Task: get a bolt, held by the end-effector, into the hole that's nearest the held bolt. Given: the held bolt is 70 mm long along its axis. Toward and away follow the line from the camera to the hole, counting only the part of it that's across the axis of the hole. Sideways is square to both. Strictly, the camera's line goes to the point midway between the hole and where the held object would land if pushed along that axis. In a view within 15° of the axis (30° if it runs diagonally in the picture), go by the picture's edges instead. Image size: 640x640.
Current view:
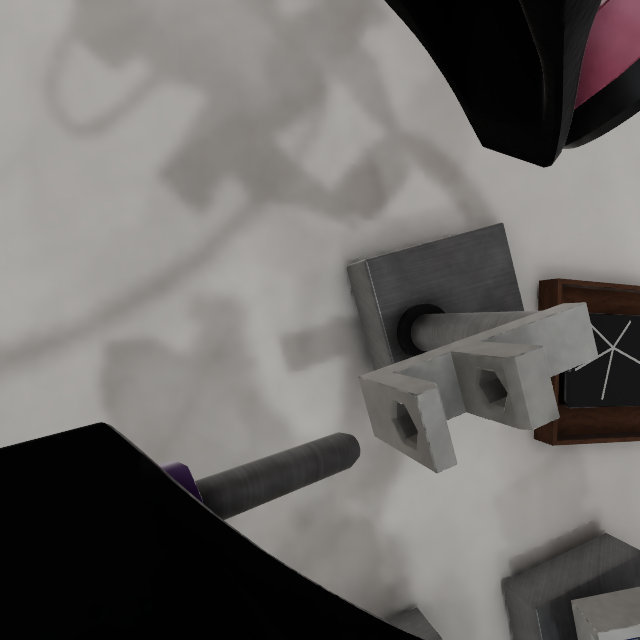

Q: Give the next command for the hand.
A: Tilt the bolt's tail end 22° away from the viewer, pivoting on its leading end. Then guide it straight in.
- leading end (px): [352, 446]
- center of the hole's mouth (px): [403, 424]
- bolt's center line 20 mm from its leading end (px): [276, 475]
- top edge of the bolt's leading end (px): [346, 431]
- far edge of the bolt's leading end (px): [344, 449]
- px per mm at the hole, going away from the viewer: 1.6
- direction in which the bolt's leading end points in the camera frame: [0.79, -0.10, 0.61]
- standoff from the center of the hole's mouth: 1.35 cm
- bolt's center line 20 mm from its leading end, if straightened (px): [267, 481]
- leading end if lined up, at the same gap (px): [351, 445]
